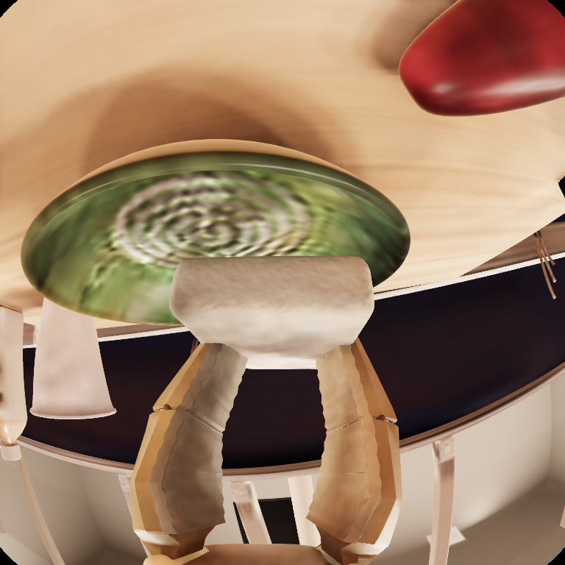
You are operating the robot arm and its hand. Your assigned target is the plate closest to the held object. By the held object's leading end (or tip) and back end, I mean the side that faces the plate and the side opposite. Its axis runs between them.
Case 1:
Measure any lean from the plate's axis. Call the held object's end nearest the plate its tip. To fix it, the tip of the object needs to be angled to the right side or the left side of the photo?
It needs to be angled to the left side.

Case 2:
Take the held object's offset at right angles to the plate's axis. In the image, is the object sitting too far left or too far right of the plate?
Right

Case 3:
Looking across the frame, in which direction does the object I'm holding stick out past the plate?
To the right.

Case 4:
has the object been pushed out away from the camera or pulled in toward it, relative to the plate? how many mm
pulled in toward the camera, 13 mm

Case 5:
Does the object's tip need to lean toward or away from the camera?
It needs to lean toward the camera.

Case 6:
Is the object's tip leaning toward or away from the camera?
It's leaning away from the camera.

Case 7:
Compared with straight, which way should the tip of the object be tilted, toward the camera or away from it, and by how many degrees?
Toward the camera, 9°
